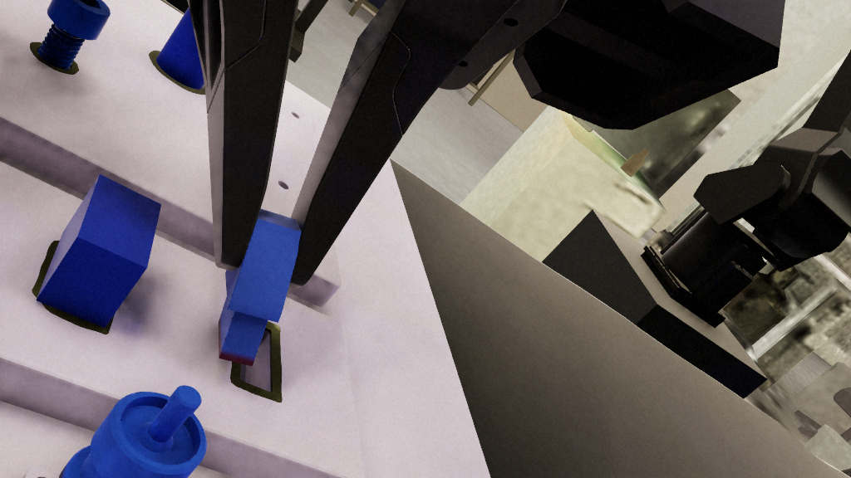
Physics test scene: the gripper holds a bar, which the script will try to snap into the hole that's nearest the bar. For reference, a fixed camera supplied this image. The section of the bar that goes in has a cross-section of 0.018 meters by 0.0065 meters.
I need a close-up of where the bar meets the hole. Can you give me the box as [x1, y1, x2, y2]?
[120, 158, 440, 478]
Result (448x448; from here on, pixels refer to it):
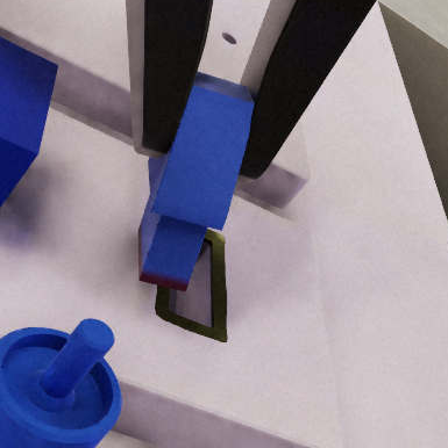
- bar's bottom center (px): [160, 259]
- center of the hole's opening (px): [192, 274]
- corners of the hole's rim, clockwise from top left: [171, 222], [212, 241], [214, 329], [168, 311]
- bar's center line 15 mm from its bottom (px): [195, 161]
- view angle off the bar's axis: 69 degrees
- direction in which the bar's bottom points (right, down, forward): [-0.36, 0.92, 0.16]
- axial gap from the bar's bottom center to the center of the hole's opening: 3.9 mm
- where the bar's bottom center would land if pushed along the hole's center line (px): [145, 278]

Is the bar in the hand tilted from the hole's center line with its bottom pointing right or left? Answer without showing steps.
right

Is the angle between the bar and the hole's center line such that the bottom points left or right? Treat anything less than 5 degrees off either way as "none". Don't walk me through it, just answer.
right

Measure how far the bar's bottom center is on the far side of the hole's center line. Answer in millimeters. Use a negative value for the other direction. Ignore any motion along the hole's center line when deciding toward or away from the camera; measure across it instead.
-7.5

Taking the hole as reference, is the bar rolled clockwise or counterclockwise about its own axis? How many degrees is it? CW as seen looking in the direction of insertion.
5 degrees clockwise

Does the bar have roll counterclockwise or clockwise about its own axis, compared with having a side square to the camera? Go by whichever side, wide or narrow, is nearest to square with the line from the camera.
counterclockwise

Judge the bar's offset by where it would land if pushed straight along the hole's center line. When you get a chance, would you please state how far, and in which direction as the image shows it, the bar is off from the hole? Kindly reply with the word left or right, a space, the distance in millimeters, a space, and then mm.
left 4.8 mm

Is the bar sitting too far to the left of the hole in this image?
Yes

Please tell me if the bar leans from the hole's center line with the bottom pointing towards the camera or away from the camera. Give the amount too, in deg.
12 degrees towards
